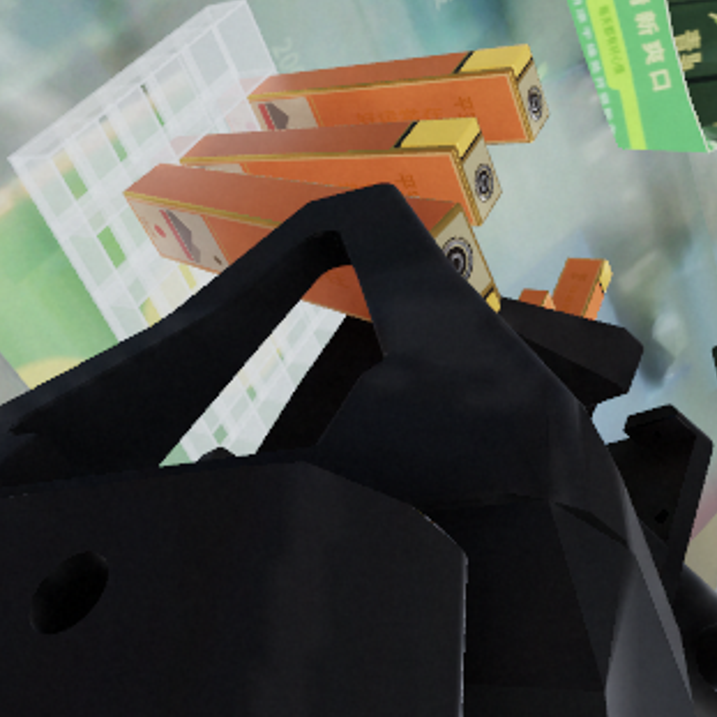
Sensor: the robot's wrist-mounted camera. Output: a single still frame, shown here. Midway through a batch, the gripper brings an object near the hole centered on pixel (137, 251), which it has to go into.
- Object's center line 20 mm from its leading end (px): [212, 221]
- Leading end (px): [160, 209]
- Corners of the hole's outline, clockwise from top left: [96, 235], [137, 198], [174, 265], [136, 304]
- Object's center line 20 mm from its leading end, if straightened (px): [228, 211]
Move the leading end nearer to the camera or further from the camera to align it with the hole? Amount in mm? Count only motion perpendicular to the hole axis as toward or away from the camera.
0.6 mm nearer
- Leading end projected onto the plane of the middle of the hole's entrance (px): [142, 209]
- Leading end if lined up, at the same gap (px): [155, 252]
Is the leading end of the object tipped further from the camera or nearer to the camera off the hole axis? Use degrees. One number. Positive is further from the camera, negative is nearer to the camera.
11
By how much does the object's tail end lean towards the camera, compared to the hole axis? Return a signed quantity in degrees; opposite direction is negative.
11
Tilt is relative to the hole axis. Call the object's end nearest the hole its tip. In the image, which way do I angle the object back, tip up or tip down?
Tip down
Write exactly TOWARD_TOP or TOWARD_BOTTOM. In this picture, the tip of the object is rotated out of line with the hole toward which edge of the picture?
TOWARD_TOP
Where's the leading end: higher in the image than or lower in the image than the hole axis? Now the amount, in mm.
9.0 mm higher
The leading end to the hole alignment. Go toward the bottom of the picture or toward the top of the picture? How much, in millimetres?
9.0 mm down
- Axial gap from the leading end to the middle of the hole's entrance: 5.9 mm
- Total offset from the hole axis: 9.0 mm
